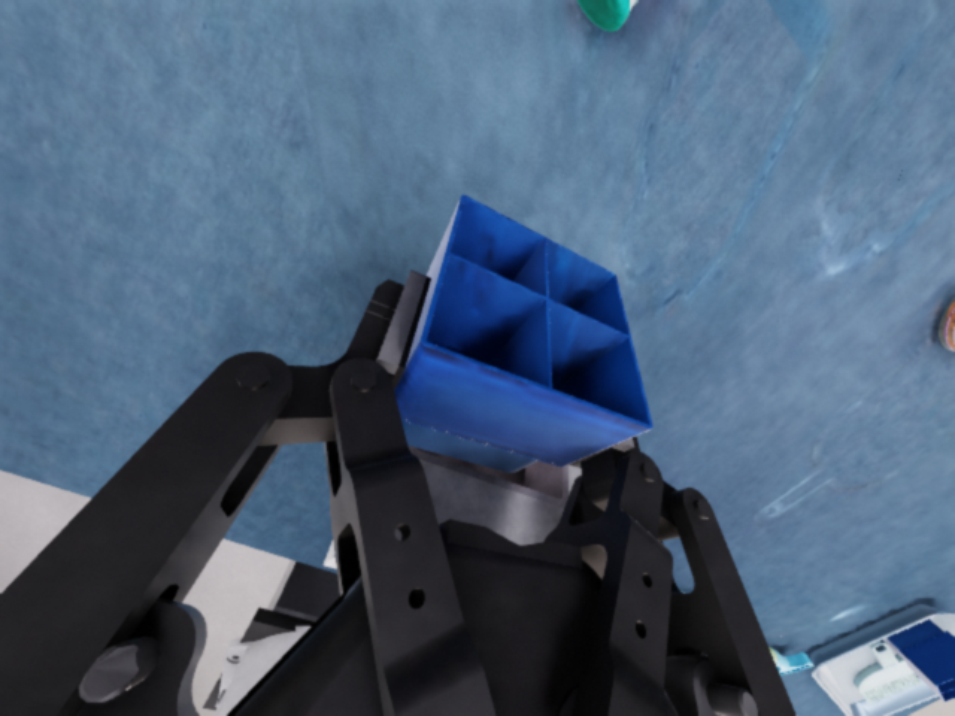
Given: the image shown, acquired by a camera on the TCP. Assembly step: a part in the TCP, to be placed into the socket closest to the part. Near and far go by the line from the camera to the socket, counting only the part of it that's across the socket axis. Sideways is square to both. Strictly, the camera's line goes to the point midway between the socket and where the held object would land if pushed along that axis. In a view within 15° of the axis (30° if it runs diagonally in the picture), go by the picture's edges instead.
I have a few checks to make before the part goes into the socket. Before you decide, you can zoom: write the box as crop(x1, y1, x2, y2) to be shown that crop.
crop(230, 160, 690, 620)
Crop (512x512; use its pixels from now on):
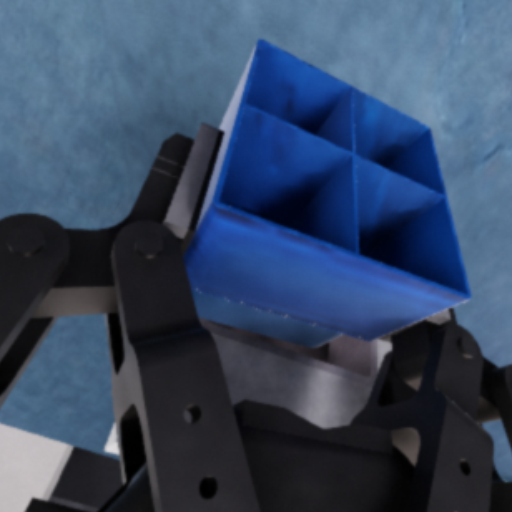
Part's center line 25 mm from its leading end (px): [292, 222]
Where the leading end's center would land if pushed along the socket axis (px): [259, 259]
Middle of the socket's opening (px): [304, 273]
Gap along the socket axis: 3.3 mm
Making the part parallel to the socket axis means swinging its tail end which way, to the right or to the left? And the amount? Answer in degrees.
1 degree left
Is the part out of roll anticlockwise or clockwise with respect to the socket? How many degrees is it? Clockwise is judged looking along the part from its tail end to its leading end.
4 degrees anticlockwise
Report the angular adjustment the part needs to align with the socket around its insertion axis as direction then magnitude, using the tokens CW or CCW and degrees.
CW 4
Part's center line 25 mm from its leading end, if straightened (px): [291, 221]
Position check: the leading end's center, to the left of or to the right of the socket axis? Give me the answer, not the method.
Left
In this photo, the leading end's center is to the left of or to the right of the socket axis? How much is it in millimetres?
16.6 mm left
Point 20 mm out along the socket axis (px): [330, 250]
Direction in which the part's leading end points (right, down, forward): [-0.43, 0.52, 0.74]
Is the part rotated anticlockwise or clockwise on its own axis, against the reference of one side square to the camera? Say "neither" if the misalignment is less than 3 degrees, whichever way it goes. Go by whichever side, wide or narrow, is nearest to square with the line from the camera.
Anticlockwise
